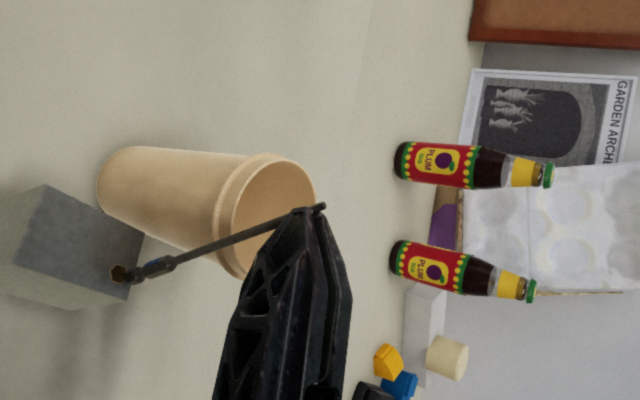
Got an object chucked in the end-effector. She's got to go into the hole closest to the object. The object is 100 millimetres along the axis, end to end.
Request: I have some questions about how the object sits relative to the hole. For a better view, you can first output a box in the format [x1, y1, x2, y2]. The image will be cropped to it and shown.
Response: [90, 240, 190, 340]
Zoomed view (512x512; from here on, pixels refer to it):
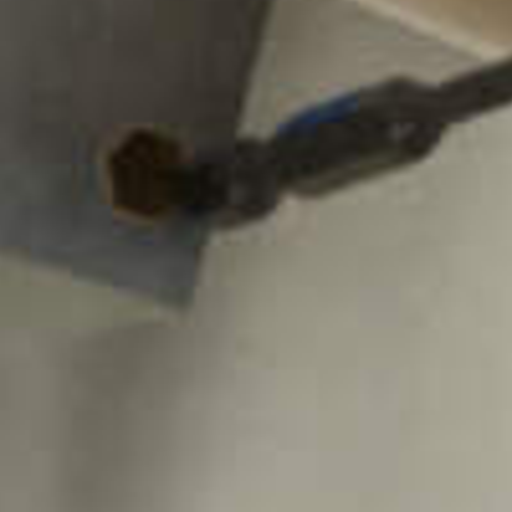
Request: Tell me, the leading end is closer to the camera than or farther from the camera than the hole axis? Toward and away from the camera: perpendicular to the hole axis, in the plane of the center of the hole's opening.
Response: Farther
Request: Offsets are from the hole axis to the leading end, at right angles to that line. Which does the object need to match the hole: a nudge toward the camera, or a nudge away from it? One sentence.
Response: It needs a nudge toward the camera.
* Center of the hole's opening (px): [148, 173]
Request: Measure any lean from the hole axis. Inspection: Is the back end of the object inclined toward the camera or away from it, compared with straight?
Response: The back end is inclined 2° toward the camera.
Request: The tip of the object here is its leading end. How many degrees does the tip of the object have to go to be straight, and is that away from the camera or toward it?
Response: 2°, toward the camera
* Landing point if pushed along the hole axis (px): [194, 196]
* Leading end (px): [207, 194]
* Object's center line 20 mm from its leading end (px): [366, 134]
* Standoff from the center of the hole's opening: 2 mm
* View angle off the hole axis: 38°
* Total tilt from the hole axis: 7°
